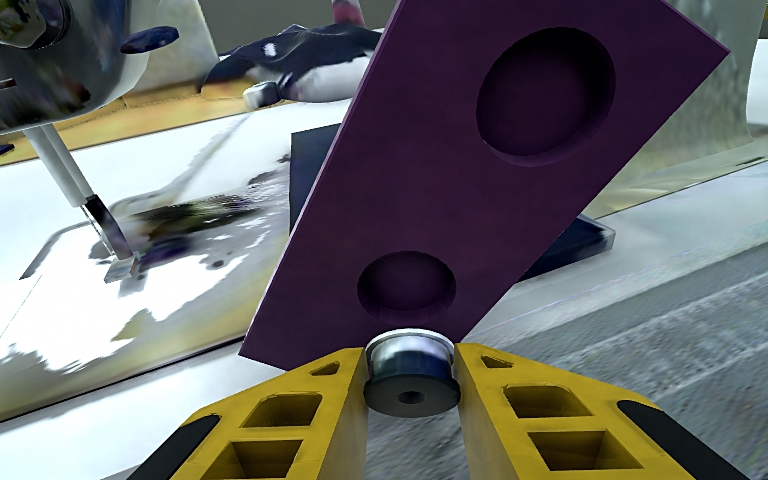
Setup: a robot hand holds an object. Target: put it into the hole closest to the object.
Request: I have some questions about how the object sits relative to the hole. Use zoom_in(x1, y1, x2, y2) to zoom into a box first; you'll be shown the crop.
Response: zoom_in(250, 170, 510, 430)
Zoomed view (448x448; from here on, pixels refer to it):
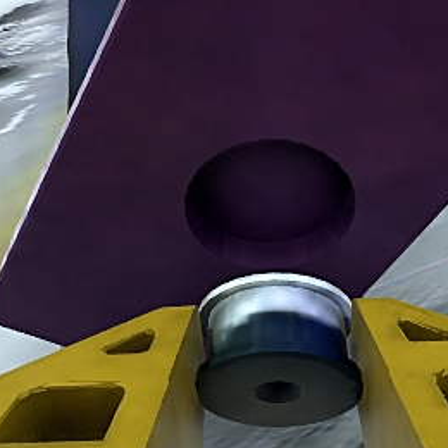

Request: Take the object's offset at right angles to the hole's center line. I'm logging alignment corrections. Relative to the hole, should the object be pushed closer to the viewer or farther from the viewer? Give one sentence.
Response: It should be pushed closer to the viewer.

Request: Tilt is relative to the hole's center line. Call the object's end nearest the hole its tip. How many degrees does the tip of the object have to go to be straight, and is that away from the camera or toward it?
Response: 9.5°, away from the camera

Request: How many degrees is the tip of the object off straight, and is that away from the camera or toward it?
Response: 9.5°, toward the camera

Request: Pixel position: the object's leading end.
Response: (275, 317)

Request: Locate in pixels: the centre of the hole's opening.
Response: (269, 209)

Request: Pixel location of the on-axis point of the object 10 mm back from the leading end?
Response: (278, 386)

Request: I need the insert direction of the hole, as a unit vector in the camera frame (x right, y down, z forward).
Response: [0.01, -0.56, 0.83]

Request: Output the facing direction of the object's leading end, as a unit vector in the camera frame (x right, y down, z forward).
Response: [0.02, -0.69, 0.73]

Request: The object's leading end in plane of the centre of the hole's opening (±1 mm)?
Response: No

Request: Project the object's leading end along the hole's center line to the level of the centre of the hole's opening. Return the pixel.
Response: (271, 224)

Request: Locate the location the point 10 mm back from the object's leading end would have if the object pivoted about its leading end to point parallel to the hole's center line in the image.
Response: (279, 379)

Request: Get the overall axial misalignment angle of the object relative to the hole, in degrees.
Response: 9.5°
